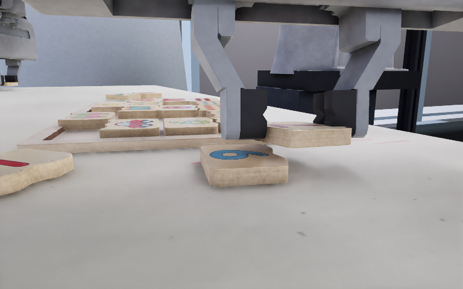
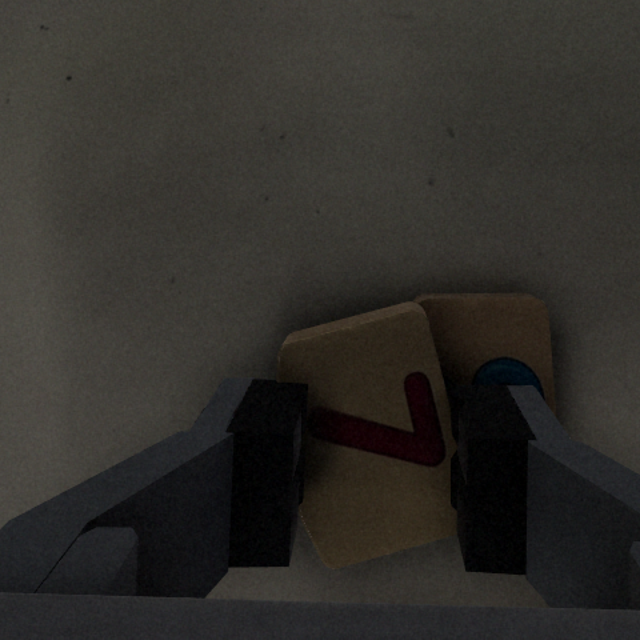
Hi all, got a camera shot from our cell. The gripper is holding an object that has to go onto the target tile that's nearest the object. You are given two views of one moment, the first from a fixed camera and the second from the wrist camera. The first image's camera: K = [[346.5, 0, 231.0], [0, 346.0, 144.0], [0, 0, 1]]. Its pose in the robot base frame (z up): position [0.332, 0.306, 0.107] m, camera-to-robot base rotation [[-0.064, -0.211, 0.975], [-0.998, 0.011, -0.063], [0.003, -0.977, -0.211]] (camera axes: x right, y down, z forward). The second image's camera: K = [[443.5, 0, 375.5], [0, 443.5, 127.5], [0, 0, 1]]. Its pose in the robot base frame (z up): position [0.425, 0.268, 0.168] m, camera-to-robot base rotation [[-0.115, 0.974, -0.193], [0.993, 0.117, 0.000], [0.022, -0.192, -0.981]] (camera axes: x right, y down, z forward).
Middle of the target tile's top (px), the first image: (241, 154)
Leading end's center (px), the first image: (295, 140)
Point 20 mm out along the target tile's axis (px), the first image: (242, 99)
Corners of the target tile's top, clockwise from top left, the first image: (198, 145), (265, 143), (295, 165), (210, 169)
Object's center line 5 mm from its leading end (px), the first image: (295, 127)
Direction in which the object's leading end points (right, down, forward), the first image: [-0.01, 0.99, 0.13]
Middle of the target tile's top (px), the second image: (482, 397)
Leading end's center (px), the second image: (370, 418)
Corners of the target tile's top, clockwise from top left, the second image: (405, 298), (548, 296), (564, 504), (410, 507)
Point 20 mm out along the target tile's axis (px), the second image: (518, 453)
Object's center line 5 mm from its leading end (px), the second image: (370, 434)
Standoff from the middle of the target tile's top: 4.2 mm
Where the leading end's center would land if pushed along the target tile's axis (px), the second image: (370, 408)
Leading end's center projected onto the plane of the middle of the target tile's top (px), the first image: (294, 151)
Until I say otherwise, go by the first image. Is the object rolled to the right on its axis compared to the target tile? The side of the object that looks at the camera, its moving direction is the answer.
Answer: Yes
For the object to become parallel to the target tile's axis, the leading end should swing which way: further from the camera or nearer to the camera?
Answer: Further
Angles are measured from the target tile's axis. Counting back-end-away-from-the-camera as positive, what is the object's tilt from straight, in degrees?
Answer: 5 degrees
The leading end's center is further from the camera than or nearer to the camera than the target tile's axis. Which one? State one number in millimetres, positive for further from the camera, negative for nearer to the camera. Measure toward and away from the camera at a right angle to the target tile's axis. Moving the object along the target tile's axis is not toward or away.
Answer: 7.7
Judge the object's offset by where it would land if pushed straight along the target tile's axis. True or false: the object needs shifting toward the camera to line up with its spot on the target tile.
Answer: True
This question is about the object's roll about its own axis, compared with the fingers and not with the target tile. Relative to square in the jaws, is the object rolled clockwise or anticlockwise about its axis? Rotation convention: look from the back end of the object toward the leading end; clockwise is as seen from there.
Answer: Anticlockwise
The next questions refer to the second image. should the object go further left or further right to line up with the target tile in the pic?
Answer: further right
